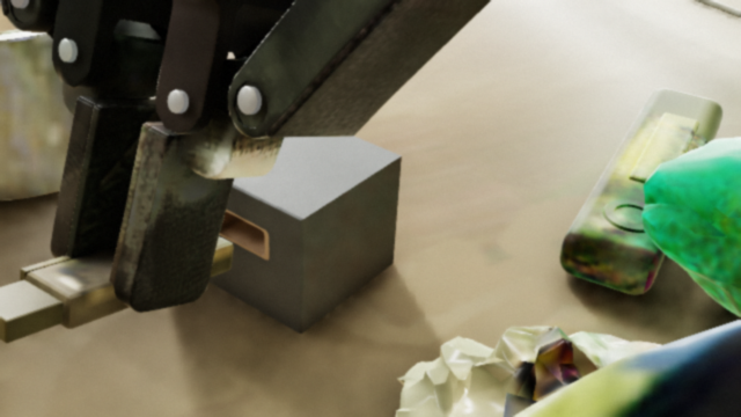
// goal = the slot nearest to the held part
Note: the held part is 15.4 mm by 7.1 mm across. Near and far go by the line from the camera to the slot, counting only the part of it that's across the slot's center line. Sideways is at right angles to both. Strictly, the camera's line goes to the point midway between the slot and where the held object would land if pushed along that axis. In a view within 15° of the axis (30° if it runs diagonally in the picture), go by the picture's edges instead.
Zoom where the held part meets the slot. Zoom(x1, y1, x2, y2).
zoom(0, 7, 410, 417)
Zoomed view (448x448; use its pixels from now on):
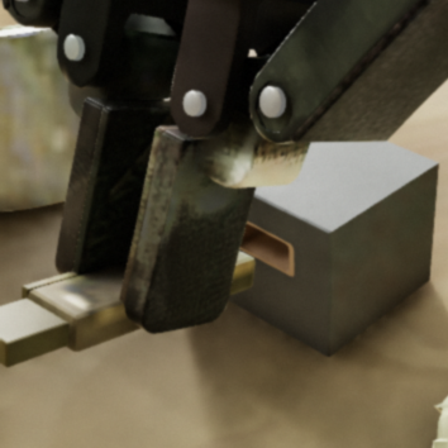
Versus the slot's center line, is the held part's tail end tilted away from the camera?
No
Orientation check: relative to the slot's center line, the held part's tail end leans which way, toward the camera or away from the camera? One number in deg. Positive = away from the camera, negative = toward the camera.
-9.1
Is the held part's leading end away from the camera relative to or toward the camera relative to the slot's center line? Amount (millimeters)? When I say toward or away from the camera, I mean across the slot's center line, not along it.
7.2 mm toward
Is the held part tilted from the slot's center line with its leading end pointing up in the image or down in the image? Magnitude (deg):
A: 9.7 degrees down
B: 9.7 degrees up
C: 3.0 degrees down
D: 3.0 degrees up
A
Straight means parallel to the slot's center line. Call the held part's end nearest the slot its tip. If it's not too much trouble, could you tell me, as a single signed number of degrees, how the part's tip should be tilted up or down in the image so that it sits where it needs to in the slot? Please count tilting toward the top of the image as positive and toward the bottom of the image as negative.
+9.7°
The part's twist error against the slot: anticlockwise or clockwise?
The twist error is anticlockwise.
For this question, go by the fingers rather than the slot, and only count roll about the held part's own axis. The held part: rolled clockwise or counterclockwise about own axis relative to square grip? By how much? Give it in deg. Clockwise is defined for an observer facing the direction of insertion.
2.6 degrees counterclockwise
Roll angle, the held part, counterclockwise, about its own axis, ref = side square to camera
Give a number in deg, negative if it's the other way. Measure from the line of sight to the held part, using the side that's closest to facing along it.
-33.2
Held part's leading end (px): (229, 259)
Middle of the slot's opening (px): (262, 245)
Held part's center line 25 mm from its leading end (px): (134, 291)
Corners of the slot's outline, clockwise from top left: (236, 217), (289, 244), (289, 273), (237, 245)
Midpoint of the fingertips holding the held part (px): (138, 302)
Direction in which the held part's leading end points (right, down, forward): [0.58, -0.21, 0.79]
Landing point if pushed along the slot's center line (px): (276, 230)
